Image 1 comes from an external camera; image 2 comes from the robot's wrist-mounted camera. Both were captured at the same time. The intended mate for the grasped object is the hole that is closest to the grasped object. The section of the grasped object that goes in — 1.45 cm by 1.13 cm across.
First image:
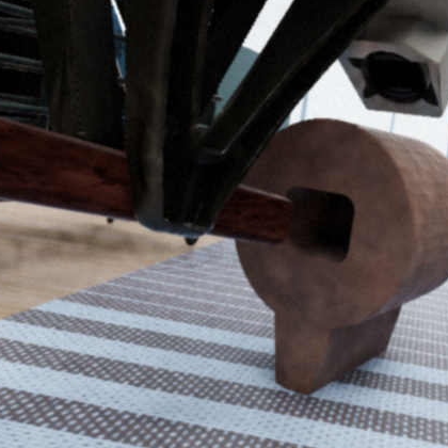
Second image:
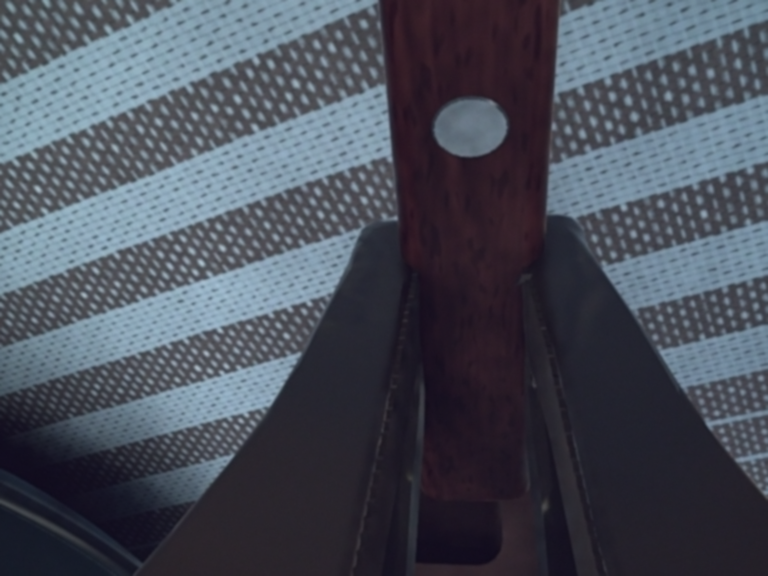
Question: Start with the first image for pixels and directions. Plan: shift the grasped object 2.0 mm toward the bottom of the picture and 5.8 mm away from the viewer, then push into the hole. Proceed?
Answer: No. That move goes the wrong way. Swing the grasped object's back end 9 degrees toward the bottom of the picture and 3 degrees away from the viewer, pivoting on its leading end. Move the grasped object 2.0 mm toward the bottom of the picture and 5.8 mm toward the viewer. Then push it straight in.
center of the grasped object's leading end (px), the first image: [269, 219]
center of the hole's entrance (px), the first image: [315, 224]
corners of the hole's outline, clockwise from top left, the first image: [287, 183], [356, 197], [345, 267], [277, 249]
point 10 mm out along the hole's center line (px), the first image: [291, 226]
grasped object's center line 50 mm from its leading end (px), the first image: [74, 176]
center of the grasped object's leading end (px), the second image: [474, 470]
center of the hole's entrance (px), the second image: [431, 511]
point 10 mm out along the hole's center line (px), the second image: [429, 468]
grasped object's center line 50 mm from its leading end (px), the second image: [471, 201]
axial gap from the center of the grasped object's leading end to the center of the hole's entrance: 10.5 mm
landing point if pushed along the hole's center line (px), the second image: [474, 516]
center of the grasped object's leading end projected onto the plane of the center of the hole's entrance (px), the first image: [295, 217]
